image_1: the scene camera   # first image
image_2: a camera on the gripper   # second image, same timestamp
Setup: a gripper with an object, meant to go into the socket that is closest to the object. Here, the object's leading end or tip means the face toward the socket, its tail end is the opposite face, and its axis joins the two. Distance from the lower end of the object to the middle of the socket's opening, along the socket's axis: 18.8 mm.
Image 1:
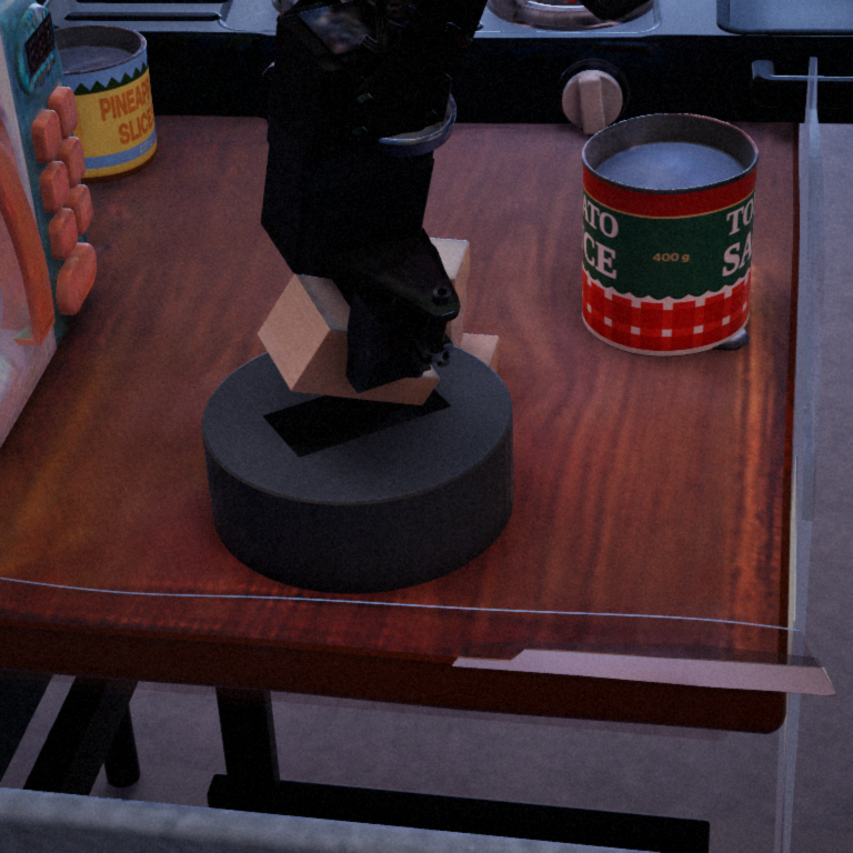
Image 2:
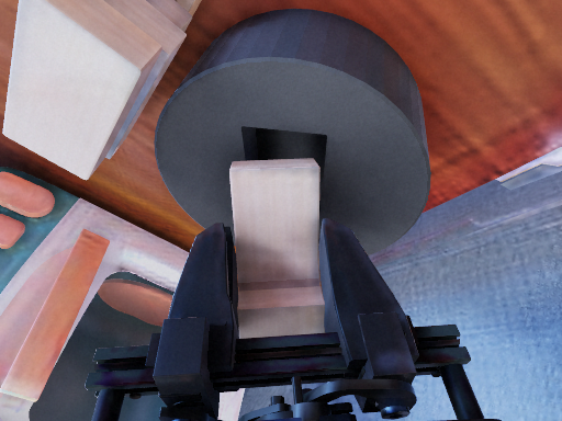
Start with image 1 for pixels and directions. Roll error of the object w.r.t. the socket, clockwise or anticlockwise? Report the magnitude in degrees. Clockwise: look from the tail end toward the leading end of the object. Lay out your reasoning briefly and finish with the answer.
Across its leading end, its midline runs from [323, 343] to [358, 399]
Matched to the socket, that would run from [324, 343] to [357, 399]
So it's rolled about 2° anticlockwise
Answer: anticlockwise, 2°
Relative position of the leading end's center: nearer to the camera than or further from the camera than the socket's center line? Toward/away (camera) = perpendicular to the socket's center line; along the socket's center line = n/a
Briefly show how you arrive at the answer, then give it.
Image 1: leading end at [340, 371], socket at [357, 411]
Image 2: leading end at [275, 234], socket at [284, 191]
Let g be the gap along the axis, d the offset away from image 1's camera, and s the offset to the right in image 1
s ≈ -4.8 mm
In image 1 it looks 14.5 mm out along the axis: 0.83 g + 0.55 d = 14.5
In image 2 it looks 1.0 mm across the axis (right is positive): -0.97 d + 0.23 s = 1.0
Solving: g = 18.9 mm, d = -2.2 mm
Answer: nearer
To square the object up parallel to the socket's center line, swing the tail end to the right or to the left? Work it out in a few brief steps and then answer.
Leading end at [340, 371]
10 mm back along its center line: [354, 350]
If it were straight, that would be at [338, 346]
The difference has a component of 15.3 px to the right
At about 2.86 px/mm, that's 15.3 / 2.86 = 5.3 mm
Its tail end leans asin(5.3 / 10) = 32° that way, so its leading end points to the left
Answer: left
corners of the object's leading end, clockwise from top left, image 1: [255, 334], [386, 351], [422, 406], [290, 392]
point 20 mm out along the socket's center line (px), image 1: [353, 363]
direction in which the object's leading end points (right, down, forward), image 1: [-0.50, 0.72, 0.48]
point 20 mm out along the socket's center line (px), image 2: [274, 228]
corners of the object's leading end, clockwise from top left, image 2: [231, 160], [314, 157], [312, 296], [242, 300]
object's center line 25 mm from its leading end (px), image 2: [279, 267]
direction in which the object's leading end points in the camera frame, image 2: [-0.07, -0.36, 0.93]
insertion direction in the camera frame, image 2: [0.19, -0.75, 0.64]
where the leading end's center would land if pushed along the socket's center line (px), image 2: [284, 199]
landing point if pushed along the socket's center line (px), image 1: [344, 415]
